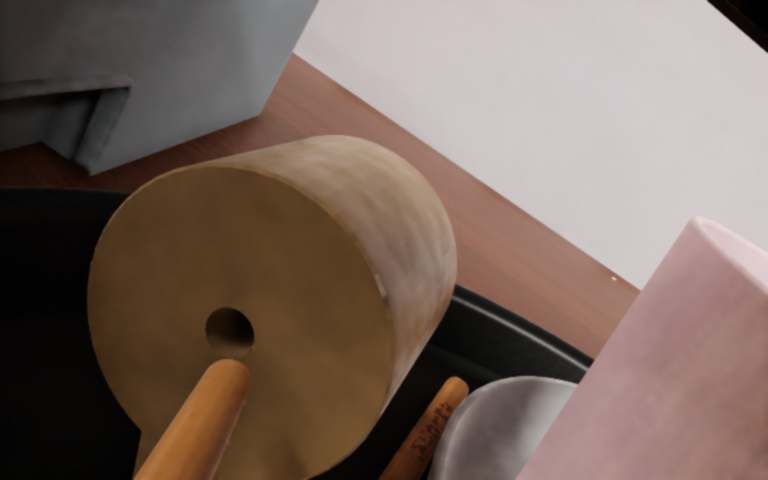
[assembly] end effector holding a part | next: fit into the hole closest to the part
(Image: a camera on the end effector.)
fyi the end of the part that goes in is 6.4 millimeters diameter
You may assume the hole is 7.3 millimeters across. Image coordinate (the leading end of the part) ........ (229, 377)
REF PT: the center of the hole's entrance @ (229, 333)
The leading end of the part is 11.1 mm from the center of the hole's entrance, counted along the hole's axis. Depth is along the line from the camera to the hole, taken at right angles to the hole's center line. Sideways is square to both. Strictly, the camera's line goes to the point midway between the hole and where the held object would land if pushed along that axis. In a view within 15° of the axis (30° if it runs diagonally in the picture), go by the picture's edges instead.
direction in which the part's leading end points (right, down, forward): [0.01, -0.22, 0.97]
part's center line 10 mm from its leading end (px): (208, 416)
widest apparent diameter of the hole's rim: 54 px
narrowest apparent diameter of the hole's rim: 46 px
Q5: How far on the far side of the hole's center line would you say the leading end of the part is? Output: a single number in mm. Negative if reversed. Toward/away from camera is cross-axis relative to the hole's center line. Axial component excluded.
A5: -4.0
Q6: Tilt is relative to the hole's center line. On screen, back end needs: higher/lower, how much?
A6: Higher, 9.5°
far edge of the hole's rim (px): (211, 347)
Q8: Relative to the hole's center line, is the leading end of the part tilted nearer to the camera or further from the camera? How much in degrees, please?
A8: 12.3 degrees further
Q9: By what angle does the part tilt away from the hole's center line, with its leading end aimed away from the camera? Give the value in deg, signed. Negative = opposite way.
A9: +12.3
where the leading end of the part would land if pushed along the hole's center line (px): (269, 344)
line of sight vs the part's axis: 26.8 degrees
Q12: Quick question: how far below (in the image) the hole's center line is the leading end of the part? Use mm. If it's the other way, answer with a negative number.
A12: +4.4
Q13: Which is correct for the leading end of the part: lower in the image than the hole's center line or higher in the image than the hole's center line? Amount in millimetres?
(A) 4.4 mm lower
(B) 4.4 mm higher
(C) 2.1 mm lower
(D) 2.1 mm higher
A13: A
